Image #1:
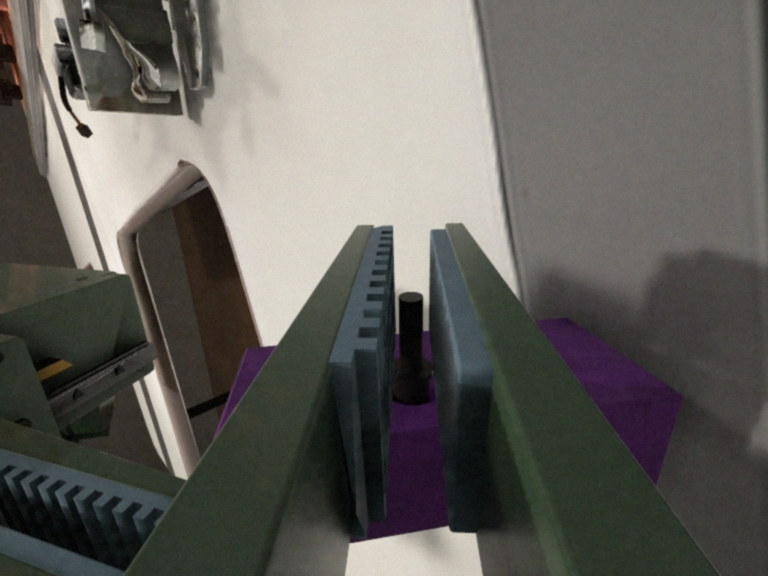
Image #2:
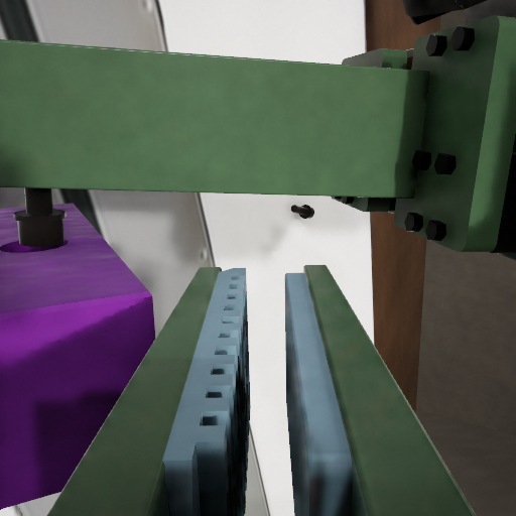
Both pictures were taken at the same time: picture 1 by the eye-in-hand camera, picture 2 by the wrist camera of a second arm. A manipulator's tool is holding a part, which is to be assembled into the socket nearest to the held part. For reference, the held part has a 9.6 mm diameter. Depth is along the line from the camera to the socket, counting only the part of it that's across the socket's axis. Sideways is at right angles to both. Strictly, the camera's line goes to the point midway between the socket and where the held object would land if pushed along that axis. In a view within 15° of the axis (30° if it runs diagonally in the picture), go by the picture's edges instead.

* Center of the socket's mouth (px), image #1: (411, 387)
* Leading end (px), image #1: (411, 389)
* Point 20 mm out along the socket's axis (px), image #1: (412, 307)
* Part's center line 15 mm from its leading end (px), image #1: (411, 331)
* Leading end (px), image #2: (42, 242)
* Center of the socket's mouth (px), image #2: (34, 244)
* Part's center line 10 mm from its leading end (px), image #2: (38, 192)
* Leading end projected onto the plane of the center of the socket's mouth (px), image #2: (42, 244)
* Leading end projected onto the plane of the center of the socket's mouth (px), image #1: (411, 391)
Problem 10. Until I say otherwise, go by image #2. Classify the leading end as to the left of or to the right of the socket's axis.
Right
